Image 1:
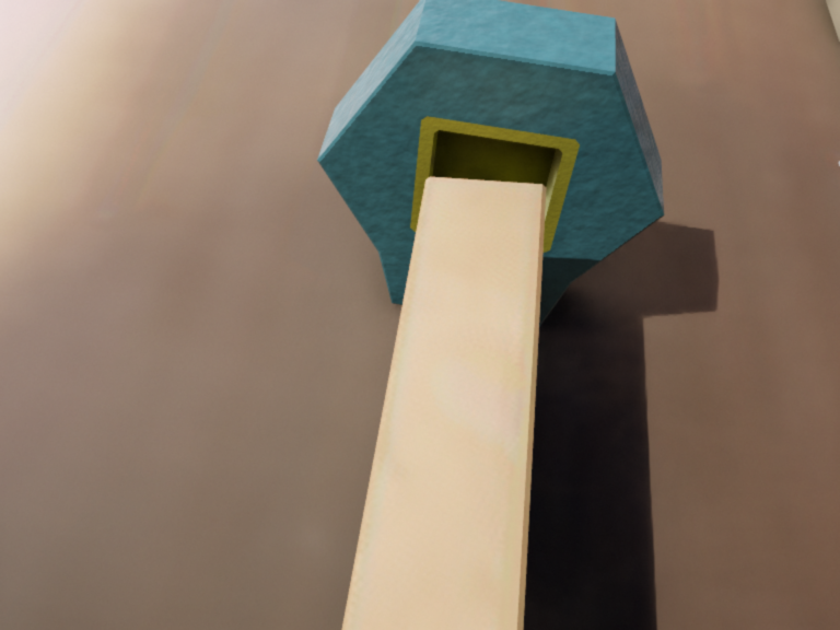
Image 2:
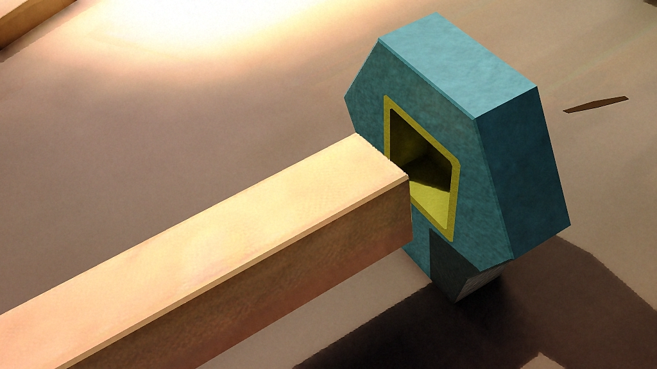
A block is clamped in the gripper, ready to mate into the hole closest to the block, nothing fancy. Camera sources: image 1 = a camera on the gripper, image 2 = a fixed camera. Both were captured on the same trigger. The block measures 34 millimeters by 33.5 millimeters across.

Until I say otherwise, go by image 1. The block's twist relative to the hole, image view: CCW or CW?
CCW

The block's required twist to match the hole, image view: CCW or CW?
CW

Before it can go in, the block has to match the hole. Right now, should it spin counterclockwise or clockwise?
clockwise
